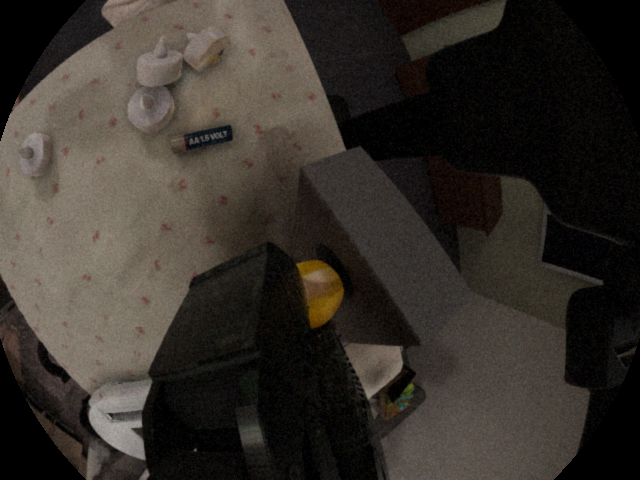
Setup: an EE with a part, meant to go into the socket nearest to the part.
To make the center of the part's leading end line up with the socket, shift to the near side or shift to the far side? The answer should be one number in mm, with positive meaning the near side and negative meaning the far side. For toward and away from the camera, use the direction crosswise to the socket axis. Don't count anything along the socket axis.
-10.0

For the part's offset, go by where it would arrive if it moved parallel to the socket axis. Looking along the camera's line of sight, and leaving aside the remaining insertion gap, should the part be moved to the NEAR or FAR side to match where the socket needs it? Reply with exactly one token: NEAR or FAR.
FAR

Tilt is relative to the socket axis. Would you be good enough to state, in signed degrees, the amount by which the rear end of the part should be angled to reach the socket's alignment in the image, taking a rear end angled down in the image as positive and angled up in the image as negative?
-6°

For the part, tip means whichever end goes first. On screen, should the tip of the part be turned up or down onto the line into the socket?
down
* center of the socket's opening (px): (333, 272)
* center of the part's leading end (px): (334, 275)
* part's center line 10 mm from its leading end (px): (319, 286)
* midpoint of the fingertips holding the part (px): (296, 293)
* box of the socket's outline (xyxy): [316, 243, 353, 299]
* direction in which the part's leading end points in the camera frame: [0.78, -0.53, 0.33]
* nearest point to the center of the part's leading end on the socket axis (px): (328, 275)
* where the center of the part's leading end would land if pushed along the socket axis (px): (340, 271)
